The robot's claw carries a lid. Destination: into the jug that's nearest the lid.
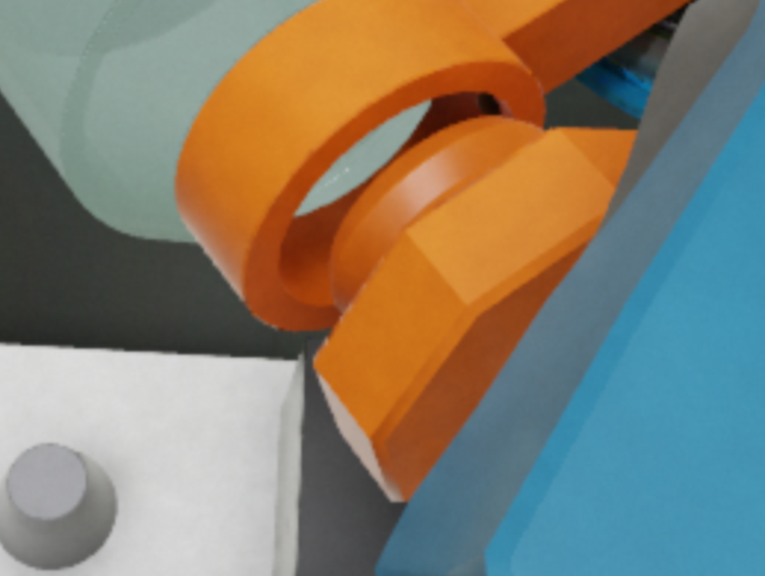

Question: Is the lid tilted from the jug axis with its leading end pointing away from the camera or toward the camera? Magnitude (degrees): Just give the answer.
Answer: 0°
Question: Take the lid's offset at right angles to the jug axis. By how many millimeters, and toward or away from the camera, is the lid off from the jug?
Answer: 4.7 mm away from the camera.
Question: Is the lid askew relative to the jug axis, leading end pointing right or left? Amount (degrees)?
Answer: 0°
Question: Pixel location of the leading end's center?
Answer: (431, 208)
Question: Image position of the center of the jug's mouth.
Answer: (401, 202)
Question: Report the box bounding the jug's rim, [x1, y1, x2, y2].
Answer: [278, 91, 516, 306]
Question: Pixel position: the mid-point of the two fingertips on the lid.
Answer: (534, 329)
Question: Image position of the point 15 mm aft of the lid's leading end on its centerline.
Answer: (512, 303)
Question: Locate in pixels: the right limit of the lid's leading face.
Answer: (530, 125)
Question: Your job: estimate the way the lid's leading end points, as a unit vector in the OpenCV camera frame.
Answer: [-0.59, -0.69, 0.43]
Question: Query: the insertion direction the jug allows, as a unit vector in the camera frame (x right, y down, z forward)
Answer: [-0.59, -0.68, 0.43]
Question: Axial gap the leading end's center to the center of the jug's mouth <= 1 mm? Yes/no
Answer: yes
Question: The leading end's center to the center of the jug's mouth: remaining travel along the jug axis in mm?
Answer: 0.6 mm
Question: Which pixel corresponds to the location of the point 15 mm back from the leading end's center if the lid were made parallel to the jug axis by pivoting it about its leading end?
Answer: (513, 303)
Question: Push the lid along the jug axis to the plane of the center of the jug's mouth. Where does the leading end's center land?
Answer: (428, 205)
